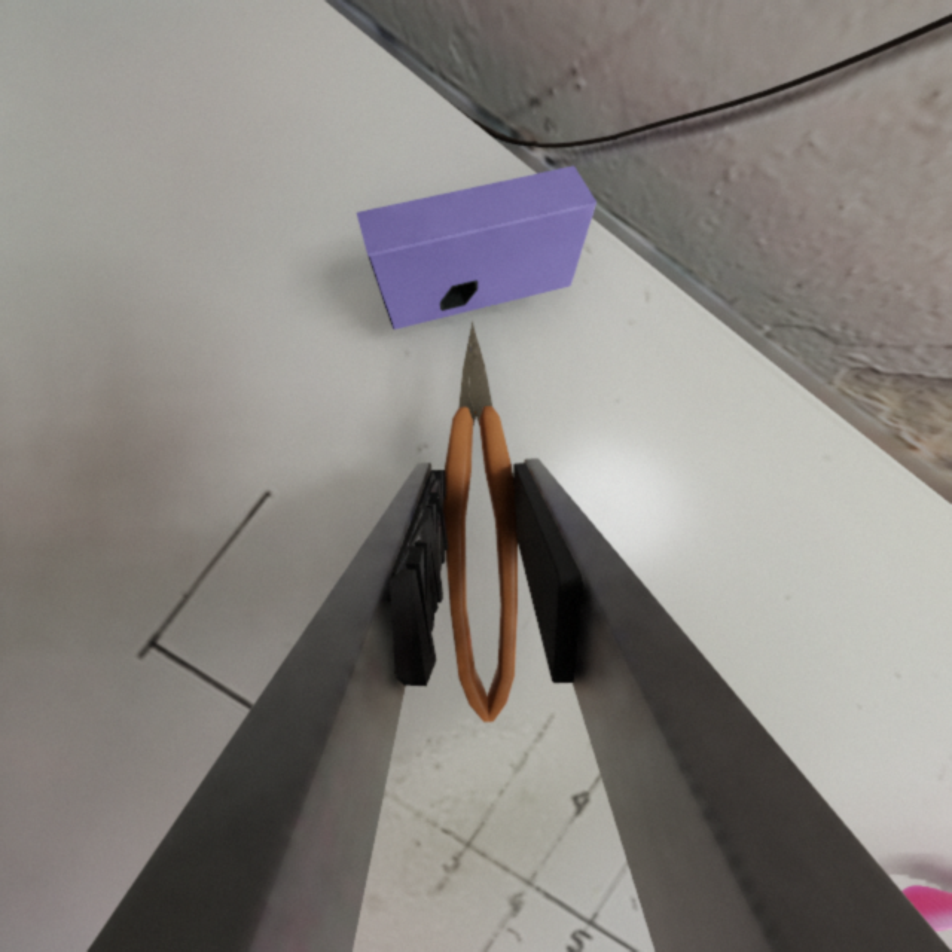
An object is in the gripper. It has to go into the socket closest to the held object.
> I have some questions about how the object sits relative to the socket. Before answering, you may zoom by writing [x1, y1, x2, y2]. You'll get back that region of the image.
[360, 200, 570, 410]
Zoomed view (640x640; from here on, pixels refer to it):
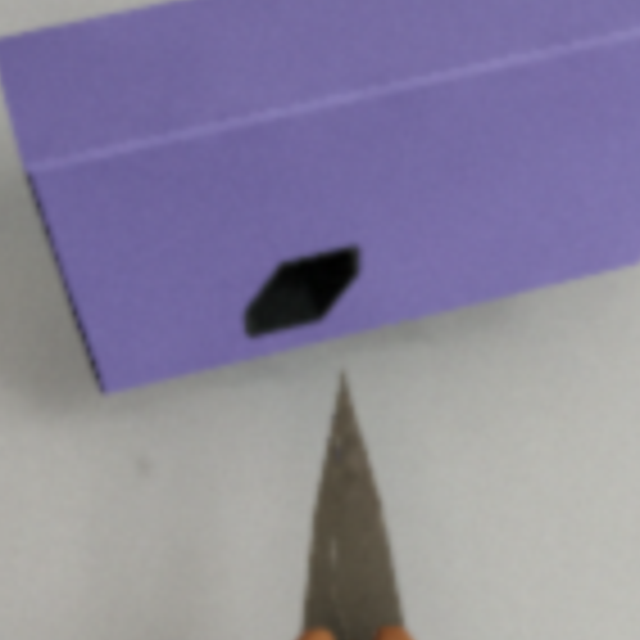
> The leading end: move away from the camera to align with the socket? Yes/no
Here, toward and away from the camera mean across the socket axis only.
yes
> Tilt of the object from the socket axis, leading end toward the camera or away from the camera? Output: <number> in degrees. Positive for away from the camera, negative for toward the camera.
-8
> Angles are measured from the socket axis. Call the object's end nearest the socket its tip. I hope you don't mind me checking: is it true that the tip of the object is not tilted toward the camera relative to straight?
No
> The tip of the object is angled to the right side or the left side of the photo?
It is angled to the right side.
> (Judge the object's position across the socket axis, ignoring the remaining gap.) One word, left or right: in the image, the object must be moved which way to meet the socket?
left
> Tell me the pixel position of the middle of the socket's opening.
(301, 293)
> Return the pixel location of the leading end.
(341, 373)
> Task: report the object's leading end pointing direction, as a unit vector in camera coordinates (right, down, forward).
[-0.04, -0.99, 0.12]
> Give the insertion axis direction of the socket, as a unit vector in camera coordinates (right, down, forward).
[-0.29, -0.91, 0.30]
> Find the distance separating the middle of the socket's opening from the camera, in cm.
11.4 cm
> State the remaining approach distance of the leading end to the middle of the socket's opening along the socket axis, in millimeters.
12 mm
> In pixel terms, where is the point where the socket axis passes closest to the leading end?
(336, 386)
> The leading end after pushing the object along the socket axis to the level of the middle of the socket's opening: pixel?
(306, 278)
